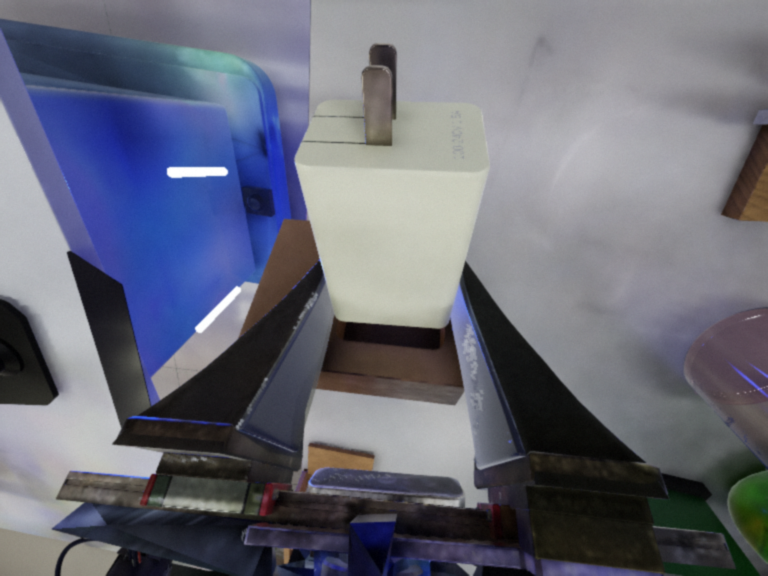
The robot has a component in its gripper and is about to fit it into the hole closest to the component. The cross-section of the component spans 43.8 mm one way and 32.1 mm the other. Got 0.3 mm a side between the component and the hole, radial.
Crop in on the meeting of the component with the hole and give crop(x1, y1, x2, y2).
crop(220, 20, 630, 430)
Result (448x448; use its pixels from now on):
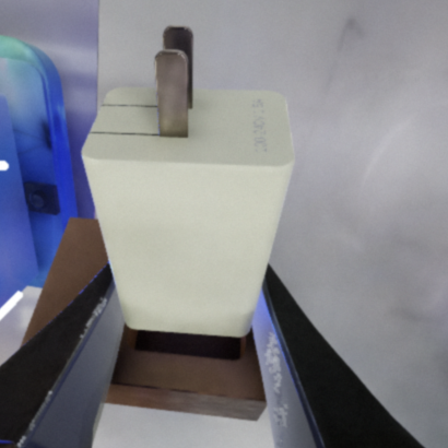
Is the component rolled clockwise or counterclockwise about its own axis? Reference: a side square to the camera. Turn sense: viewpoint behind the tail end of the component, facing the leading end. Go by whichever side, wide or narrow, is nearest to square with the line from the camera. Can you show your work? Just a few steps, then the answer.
Across its leading end, its midline runs from (130, 291) to (249, 300)
Square to the camera, that would run from (130, 295) to (249, 296)
So it's rolled about 4° clockwise
Answer: clockwise
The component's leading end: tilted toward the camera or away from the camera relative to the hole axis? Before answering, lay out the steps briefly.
If it were straight, the component would be seen about 32° from end-on
It's seen about 36° from end-on
Its tail end leans 36 - 32 = 4° away from the camera, so its leading end points toward the camera
Answer: toward
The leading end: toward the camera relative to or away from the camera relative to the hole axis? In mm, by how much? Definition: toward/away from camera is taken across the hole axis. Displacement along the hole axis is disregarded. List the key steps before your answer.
Leading end at (189, 295), hole at (188, 316)
Gap along the axis ≈ 11.6 mm
Pushed straight in, it lands at (189, 311)
Its miss has a component of 4.6 px away from the camera
Scale that way ≈ 2.24 px/mm
Offset = 4.6 / 2.24 = 2.1 mm
Answer: 2.1 mm away
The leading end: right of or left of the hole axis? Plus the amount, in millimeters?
0.4 mm right
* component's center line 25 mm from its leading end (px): (189, 248)
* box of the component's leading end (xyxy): [122, 259, 250, 338]
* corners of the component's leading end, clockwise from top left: (138, 259), (249, 266), (250, 338), (122, 329)
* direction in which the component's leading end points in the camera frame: [0.02, 0.60, 0.80]
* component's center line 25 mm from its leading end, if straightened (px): (189, 253)
